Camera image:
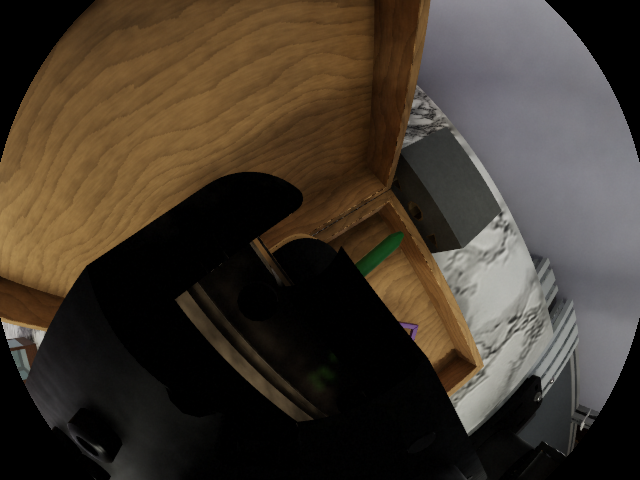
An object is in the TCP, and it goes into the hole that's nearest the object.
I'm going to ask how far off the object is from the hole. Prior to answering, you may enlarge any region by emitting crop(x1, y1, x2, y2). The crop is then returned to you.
crop(360, 180, 460, 280)
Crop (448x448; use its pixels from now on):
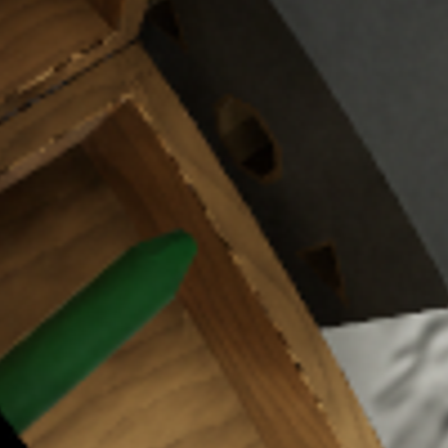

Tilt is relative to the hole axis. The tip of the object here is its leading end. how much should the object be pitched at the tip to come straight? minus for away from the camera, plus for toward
+8°

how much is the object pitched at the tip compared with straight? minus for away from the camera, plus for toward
-8°

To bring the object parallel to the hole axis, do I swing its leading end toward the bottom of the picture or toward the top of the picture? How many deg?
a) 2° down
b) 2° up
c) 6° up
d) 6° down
d

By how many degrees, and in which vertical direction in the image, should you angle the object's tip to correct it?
6° down

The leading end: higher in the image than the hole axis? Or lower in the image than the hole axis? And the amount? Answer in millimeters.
lower, 6 mm

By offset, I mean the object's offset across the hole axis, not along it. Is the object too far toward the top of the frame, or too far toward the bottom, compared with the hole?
Too far toward the bottom
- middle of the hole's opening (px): (247, 140)
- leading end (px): (186, 239)
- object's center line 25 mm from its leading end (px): (55, 355)
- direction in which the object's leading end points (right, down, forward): [0.78, -0.58, 0.24]
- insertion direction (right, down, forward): [0.85, -0.53, 0.09]
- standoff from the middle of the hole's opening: 16 mm
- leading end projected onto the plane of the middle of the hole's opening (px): (269, 181)
